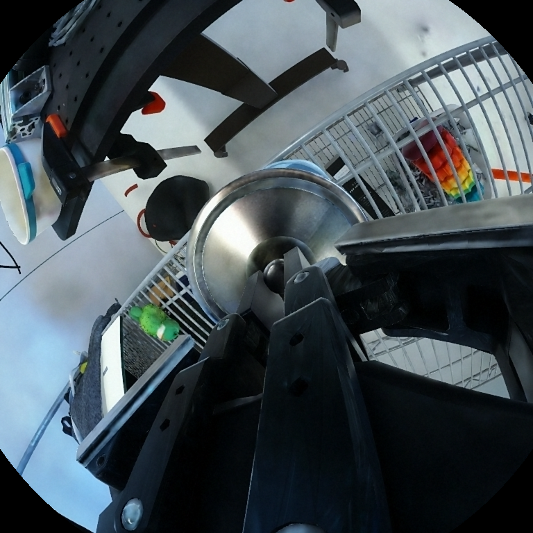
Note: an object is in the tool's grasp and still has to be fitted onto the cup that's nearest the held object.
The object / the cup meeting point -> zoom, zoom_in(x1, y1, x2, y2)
zoom_in(160, 140, 430, 410)
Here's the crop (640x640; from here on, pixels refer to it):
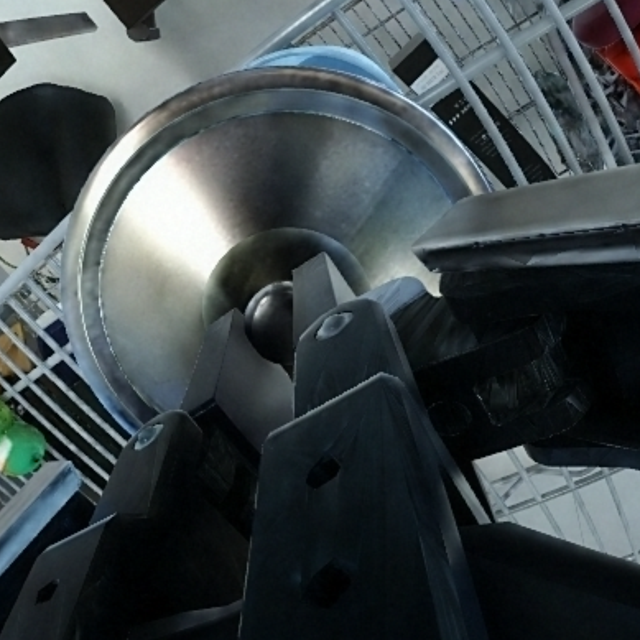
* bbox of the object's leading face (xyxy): [93, 101, 479, 461]
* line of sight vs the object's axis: 21°
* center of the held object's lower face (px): (287, 304)
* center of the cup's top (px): (309, 164)
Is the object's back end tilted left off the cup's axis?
no
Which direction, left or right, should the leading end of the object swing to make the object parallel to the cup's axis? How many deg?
right, 7°
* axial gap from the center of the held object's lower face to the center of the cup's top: 13 mm
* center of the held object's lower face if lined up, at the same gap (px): (301, 185)
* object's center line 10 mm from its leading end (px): (288, 322)
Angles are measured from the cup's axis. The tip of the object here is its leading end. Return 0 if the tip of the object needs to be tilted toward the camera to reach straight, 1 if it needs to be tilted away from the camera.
0
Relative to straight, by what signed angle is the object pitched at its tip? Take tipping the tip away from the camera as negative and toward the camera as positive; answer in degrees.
-15°
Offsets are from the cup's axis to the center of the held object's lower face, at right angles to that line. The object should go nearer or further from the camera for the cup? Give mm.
Nearer, 27 mm.
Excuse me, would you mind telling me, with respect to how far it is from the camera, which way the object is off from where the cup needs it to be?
Too far from the camera
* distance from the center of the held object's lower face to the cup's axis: 27 mm
